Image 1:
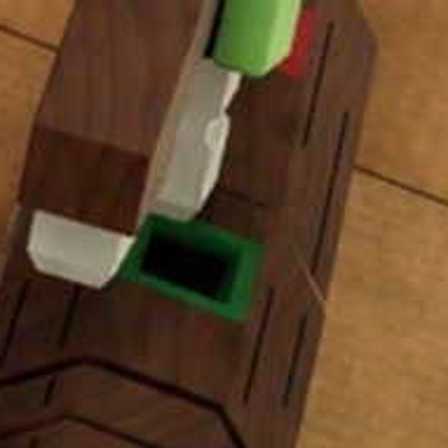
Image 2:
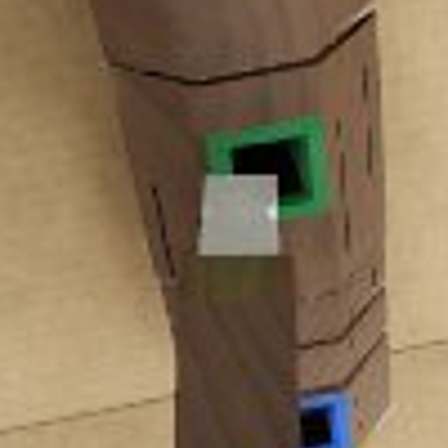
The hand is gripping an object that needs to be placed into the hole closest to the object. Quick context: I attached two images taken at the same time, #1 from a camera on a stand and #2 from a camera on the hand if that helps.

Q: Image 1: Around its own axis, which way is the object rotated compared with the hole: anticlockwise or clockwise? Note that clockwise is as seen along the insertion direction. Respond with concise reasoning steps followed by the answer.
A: Across its leading end, its midline runs from (133, 194) to (197, 213)
Matched to the hole, that would run from (132, 195) to (197, 211)
So it's rolled about 6° clockwise
Final answer: clockwise
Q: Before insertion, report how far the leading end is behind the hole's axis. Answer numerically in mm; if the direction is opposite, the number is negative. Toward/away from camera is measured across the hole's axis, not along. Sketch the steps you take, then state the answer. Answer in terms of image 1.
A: Image 1: leading end at (165, 203), hole at (187, 259)
Image 2: leading end at (240, 197), hole at (269, 175)
Let g be the gap along the axis, d the offset away from image 1's camera, and s the offset to the right in image 1
s ≈ -6.5 mm
In image 1 it looks 6.2 mm out along the axis: 0.83 g + 0.56 d = 6.2
In image 2 it looks 1.8 mm out along the axis: 0.57 g - 0.8 d + 0.2 s = 1.8
Solving: g = 6.8 mm, d = 1.0 mm
Final answer: +1.0
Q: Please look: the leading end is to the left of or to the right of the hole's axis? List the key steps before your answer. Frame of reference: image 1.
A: Leading end at (165, 203), hole at (187, 259)
Gap along the axis ≈ 6.9 mm
Pushed straight in, it lands at (150, 238)
Its miss has a component of 43.0 px to the left
Scale that way ≈ 6.66 px/mm
Offset = 43.0 / 6.66 = 6.5 mm
Final answer: left
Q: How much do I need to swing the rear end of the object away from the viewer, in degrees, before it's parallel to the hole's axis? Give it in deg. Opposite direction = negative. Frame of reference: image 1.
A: -7
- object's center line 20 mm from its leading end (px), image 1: (191, 85)
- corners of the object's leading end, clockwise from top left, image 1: (141, 180), (204, 199), (189, 226), (124, 207)
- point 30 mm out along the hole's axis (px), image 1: (256, 104)
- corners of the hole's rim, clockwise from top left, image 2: (226, 150), (304, 135), (311, 199), (236, 214)
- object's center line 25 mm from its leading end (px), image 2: (239, 273)
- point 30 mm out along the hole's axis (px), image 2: (305, 277)
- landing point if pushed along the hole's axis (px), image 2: (234, 175)
